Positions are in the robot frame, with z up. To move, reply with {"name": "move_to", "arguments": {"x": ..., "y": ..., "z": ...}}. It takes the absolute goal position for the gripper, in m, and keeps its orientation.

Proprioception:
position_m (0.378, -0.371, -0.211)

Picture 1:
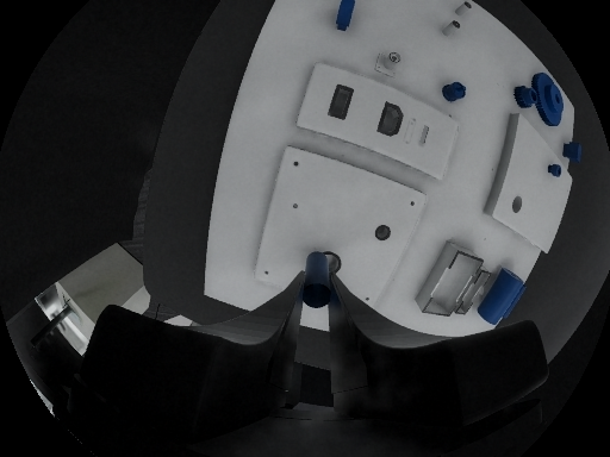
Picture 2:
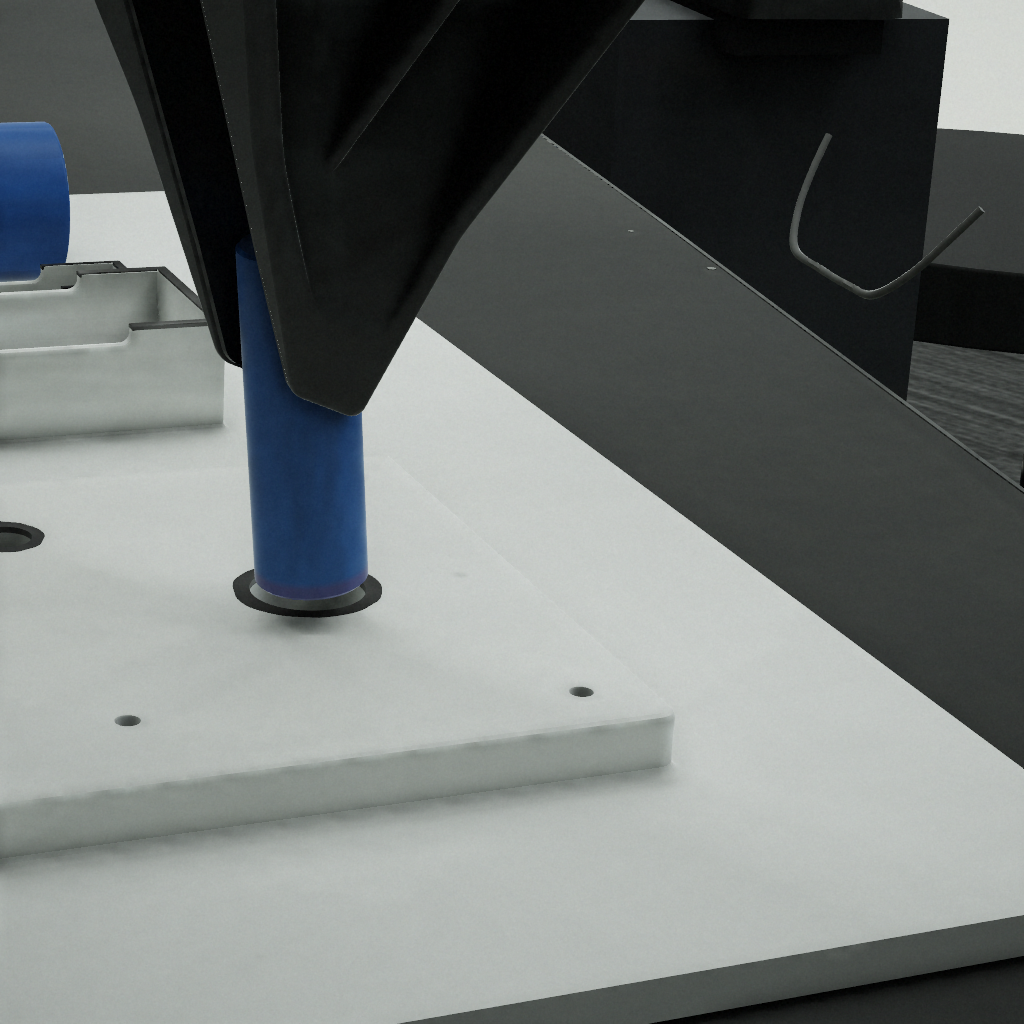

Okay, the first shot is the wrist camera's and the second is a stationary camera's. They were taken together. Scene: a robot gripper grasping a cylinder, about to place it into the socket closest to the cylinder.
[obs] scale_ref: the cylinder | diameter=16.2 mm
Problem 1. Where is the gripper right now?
(0.378, -0.371, -0.211)
